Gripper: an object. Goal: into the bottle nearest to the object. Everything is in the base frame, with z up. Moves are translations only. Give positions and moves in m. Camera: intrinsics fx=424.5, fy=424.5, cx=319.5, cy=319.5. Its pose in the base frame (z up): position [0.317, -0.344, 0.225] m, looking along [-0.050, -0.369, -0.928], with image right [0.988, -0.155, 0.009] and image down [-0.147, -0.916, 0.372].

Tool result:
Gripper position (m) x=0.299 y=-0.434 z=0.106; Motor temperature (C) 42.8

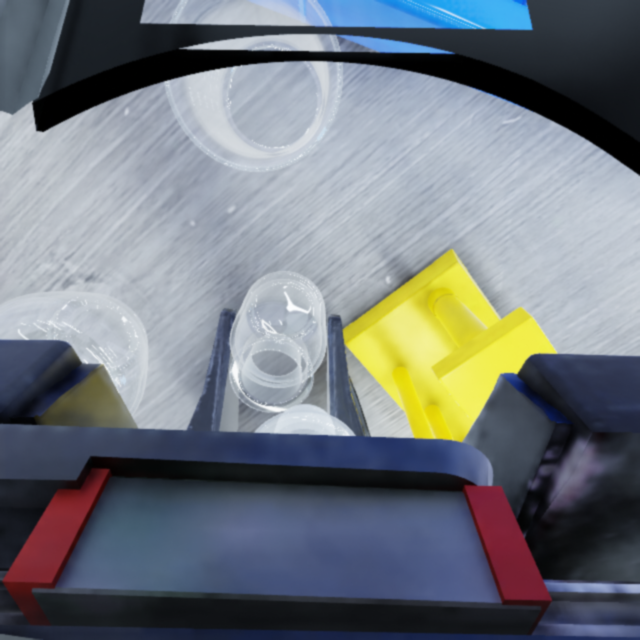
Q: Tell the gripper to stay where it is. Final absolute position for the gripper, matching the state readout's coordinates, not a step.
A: x=0.299 y=-0.434 z=0.106
